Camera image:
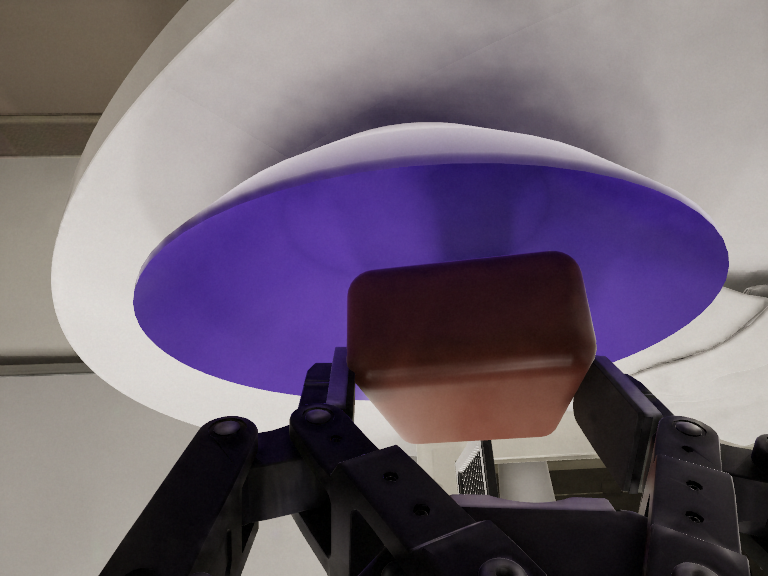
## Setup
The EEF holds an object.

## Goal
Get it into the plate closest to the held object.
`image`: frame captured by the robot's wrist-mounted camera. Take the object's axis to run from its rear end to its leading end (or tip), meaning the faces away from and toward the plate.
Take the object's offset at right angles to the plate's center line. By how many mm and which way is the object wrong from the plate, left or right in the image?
15.6 mm right
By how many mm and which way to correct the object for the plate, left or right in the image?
15.6 mm left
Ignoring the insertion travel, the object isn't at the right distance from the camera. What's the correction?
Move it farther from the camera.
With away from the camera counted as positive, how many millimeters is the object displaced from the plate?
-10.9 mm
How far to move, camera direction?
10.9 mm away from the camera.
